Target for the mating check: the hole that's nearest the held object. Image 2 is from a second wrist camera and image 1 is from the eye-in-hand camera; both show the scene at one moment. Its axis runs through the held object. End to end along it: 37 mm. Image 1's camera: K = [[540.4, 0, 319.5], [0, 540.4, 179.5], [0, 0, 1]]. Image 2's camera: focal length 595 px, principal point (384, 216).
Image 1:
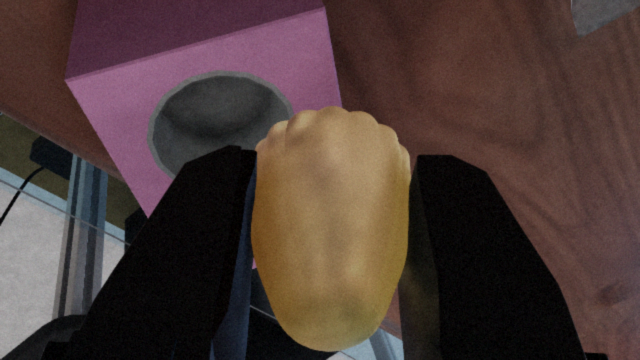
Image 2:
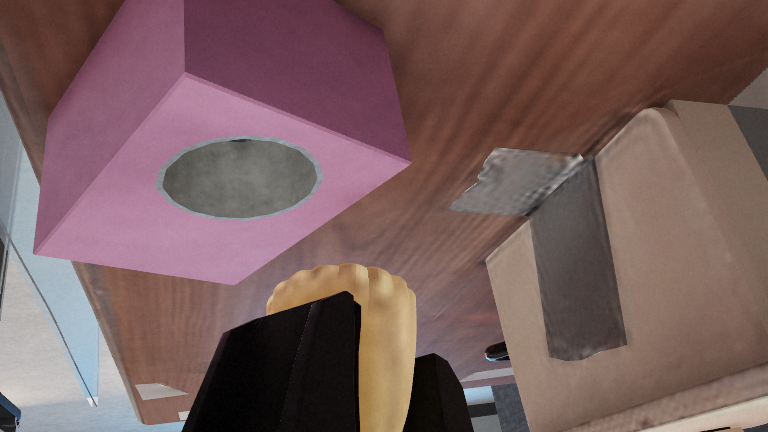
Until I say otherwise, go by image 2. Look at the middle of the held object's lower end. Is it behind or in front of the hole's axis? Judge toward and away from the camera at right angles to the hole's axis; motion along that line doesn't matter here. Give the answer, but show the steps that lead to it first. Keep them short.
Image 2: leading end at (342, 303), hole at (242, 182)
Image 1: leading end at (328, 172), hole at (223, 135)
Let g be the gap along the axis, d the offset away from image 2's camera, and s the offset to the right in image 2
s ≈ 18.6 mm
In image 2 it looks 26.7 mm out along the axis: 0.85 g + 0.52 d - 0.04 s = 26.7
In image 1 it looks 18.6 mm across the axis (right is positive): 0.72 d + 0.69 s = 18.6
Solving: g = 27.4 mm, d = 8.0 mm
So: behind
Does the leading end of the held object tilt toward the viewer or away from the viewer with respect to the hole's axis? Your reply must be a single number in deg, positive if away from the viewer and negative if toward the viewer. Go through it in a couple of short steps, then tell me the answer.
Leading end at (342, 303)
10 mm back along its center line: (342, 345)
If it were straight, that would be at (348, 349)
The difference has a component of 3.2 px toward the viewer
At about 1.38 px/mm, that's 3.2 / 1.38 = 2.3 mm
Its tail end leans asin(2.3 / 10) = 13° that way, so its leading end points away from the viewer
So: +13
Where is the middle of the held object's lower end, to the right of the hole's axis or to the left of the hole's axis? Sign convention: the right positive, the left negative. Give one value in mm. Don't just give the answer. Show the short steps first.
Leading end at (342, 303), hole at (242, 182)
Gap along the axis ≈ 27.4 mm
Pushed straight in, it lands at (327, 193)
Its miss has a component of 83.2 px to the right
Scale that way ≈ 4.49 px/mm
Offset = 83.2 / 4.49 = 18.5 mm
So: +18.5
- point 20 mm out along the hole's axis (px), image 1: (234, 193)
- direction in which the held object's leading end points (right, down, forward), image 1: [0.01, -0.63, 0.77]
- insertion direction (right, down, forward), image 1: [-0.24, -0.66, 0.71]
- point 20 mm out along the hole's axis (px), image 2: (247, 266)
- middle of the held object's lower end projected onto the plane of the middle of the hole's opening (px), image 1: (298, 95)
